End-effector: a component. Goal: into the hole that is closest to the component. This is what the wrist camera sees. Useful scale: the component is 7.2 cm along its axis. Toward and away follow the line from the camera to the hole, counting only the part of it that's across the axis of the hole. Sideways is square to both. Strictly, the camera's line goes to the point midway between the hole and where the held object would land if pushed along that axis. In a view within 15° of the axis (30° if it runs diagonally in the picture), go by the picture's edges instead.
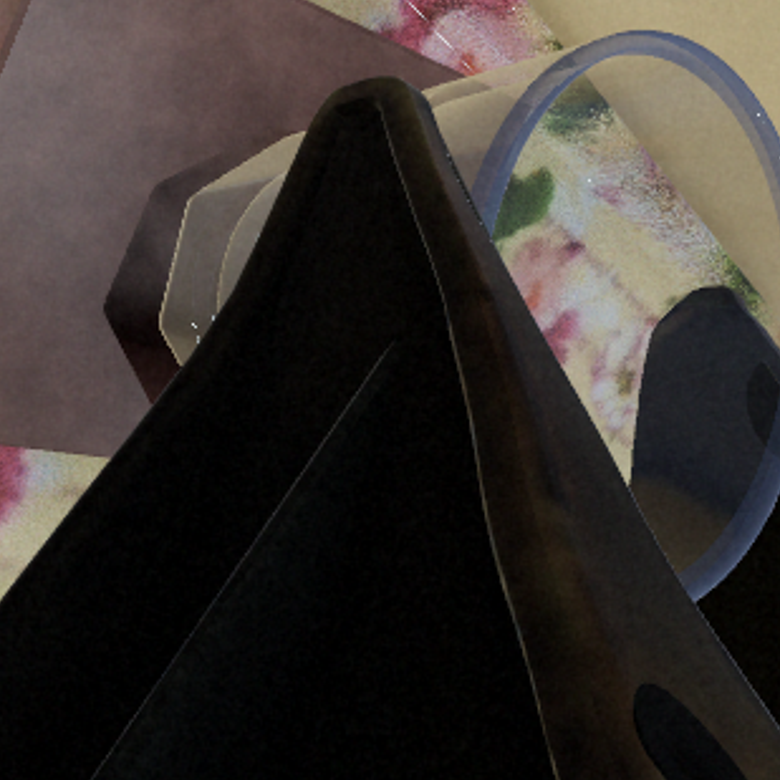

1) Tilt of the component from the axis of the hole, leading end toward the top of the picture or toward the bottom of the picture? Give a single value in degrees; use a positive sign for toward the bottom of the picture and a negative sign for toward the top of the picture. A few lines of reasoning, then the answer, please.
Leading end at (296, 293)
50 mm back along its center line: (526, 308)
If it were straight, that would be at (465, 452)
The difference has a component of 146.2 px toward the top of the picture
At about 8.15 px/mm, that's 146.2 / 8.15 = 17.9 mm
Its rear end leans asin(17.9 / 50) = 21° that way, so its leading end points toward the bottom of the picture
Answer: 21
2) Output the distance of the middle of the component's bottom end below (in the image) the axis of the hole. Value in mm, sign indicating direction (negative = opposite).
-1.8
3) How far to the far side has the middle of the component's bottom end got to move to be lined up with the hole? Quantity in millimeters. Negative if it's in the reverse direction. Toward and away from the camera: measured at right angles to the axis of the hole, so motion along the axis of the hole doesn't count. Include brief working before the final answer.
Leading end at (296, 293), hole at (270, 283)
Gap along the axis ≈ 15.3 mm
Pushed straight in, it lands at (259, 258)
Its miss has a component of 25.5 px to the near side
Scale that way ≈ 4.93 px/mm
Offset = 25.5 / 4.93 = 5.2 mm
Answer: 5.2
